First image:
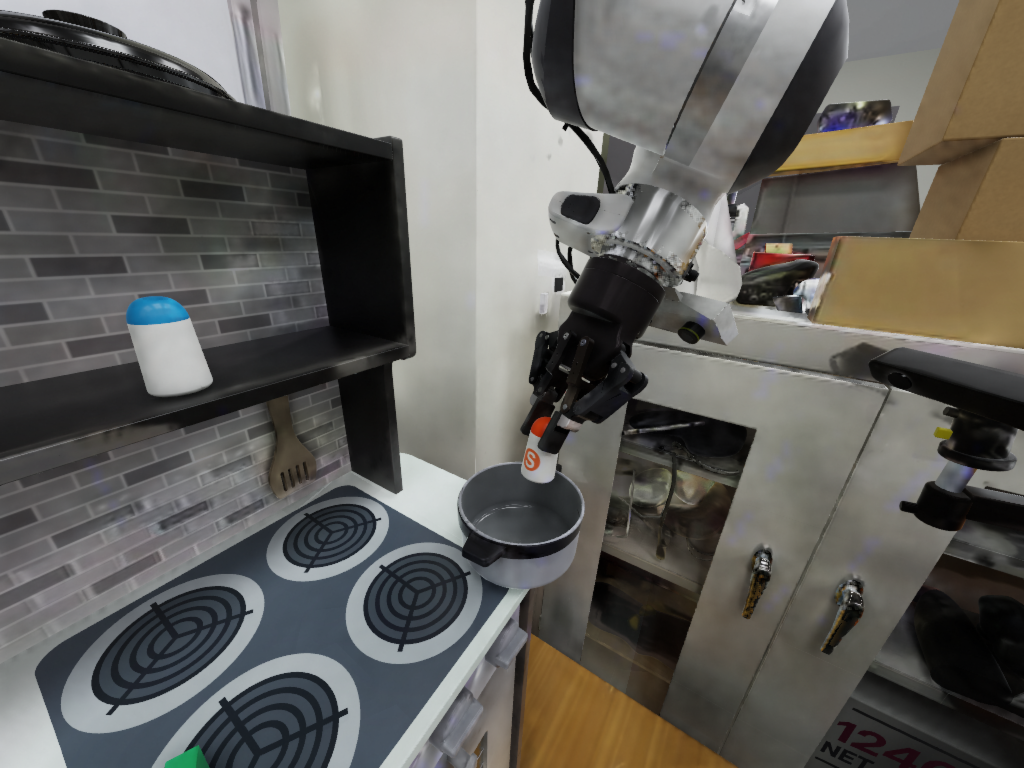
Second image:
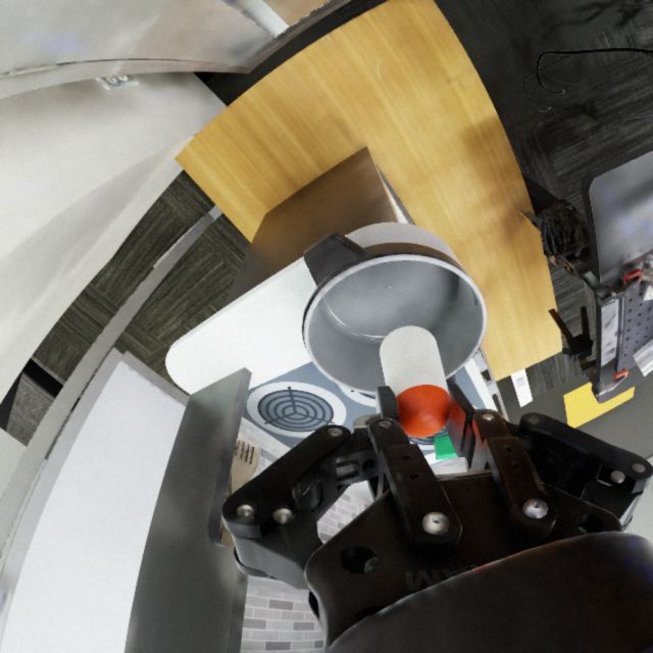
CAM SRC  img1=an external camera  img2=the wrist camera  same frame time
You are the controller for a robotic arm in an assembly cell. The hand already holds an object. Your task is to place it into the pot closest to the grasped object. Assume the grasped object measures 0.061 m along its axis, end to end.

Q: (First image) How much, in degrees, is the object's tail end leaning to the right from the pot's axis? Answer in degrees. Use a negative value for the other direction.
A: 7
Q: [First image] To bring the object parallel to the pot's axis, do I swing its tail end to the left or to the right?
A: left
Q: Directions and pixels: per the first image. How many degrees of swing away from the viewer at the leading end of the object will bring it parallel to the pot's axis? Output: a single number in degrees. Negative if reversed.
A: 5
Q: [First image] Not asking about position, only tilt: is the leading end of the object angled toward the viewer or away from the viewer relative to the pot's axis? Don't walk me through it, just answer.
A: toward
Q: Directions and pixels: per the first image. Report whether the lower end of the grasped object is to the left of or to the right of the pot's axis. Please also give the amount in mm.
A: right, 14.2 mm
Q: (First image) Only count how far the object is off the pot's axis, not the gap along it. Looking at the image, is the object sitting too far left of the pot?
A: No
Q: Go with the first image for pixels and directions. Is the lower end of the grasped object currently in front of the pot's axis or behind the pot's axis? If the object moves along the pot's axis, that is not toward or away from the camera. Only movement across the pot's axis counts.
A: behind
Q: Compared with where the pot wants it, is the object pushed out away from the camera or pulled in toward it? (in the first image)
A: Pushed out
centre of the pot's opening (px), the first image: (521, 497)
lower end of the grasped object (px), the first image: (537, 474)
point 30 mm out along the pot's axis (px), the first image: (522, 471)
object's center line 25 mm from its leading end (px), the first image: (541, 452)
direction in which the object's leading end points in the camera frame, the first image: [-0.15, 0.94, 0.30]
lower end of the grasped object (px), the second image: (407, 347)
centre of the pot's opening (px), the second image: (397, 338)
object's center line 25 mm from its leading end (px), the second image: (414, 376)
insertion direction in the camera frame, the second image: [0.04, -0.66, 0.75]
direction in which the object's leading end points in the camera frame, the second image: [0.05, -0.55, 0.83]
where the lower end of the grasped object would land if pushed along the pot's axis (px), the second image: (402, 321)
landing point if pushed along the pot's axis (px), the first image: (535, 494)
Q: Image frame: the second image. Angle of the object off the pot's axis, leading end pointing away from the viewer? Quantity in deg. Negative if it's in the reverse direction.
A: 8
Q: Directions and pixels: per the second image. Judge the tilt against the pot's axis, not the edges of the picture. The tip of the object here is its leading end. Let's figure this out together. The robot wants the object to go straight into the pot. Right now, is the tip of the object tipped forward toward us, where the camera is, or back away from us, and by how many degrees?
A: Back away from us, 8 degrees.
